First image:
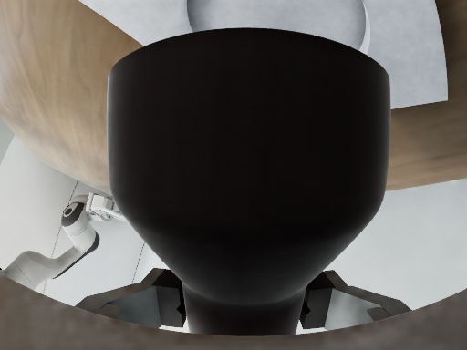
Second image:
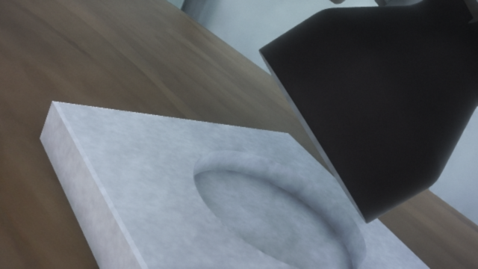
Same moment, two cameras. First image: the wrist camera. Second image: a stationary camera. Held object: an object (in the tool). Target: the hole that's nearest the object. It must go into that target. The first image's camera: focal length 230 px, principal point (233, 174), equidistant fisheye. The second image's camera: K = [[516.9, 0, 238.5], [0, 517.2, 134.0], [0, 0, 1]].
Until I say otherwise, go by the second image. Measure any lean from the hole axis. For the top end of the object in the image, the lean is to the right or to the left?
right
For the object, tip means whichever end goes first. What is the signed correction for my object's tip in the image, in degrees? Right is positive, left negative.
28.8°
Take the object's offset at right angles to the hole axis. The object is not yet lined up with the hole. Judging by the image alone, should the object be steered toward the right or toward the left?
Toward the right
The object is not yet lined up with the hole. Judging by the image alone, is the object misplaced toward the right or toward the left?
Toward the left
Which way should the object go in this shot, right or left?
It should go right.
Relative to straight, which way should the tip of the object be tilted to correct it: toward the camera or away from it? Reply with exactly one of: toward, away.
away
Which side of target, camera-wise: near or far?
Near.
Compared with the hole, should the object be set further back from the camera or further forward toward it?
Further back
